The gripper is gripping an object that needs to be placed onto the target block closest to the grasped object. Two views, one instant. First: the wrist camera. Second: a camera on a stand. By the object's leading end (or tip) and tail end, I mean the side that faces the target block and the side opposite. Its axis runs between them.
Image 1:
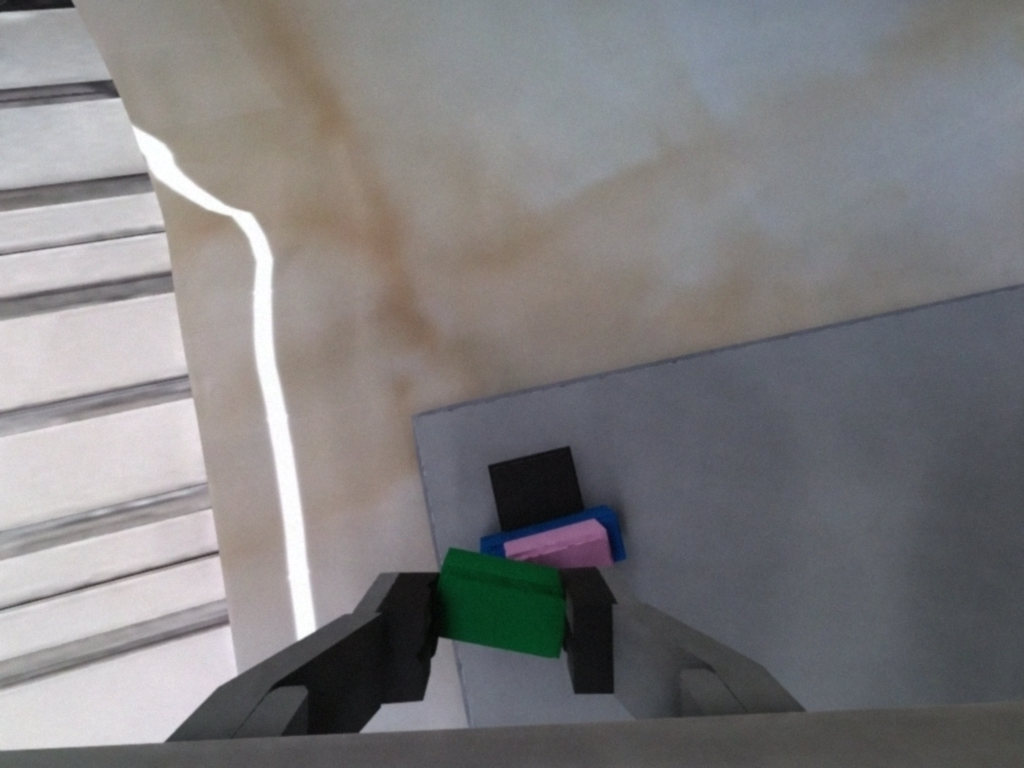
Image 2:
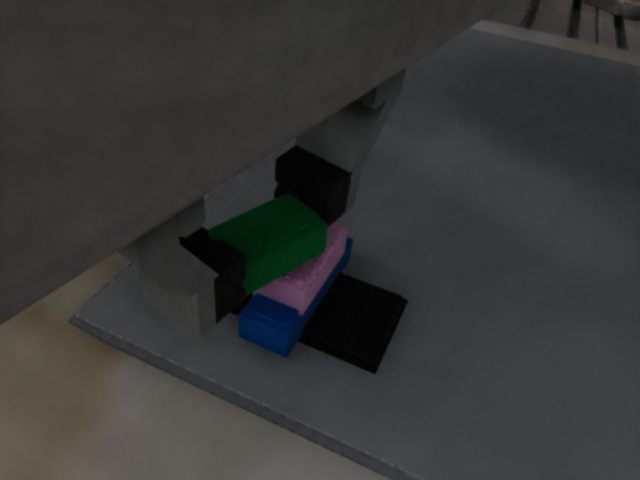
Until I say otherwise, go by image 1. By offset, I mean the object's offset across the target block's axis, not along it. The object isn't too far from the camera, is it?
No, it isn't.

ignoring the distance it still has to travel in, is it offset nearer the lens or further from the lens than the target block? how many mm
nearer the lens, 6.2 mm

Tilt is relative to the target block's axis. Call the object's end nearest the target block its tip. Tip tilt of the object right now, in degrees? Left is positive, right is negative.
-4°

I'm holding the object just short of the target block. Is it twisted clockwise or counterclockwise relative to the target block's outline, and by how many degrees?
Clockwise, 24 degrees.

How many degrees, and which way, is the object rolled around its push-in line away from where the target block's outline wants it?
24° clockwise.

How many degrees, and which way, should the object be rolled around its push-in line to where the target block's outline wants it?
24° counterclockwise.

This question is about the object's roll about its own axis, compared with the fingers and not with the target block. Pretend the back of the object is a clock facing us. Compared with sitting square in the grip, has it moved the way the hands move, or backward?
It has moved the way the hands move, 12°.

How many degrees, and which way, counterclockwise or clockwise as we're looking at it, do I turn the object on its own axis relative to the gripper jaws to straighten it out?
12 degrees counterclockwise

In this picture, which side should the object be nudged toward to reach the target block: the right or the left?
It should be nudged toward the right.

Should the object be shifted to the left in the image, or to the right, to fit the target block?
It should be shifted to the right.
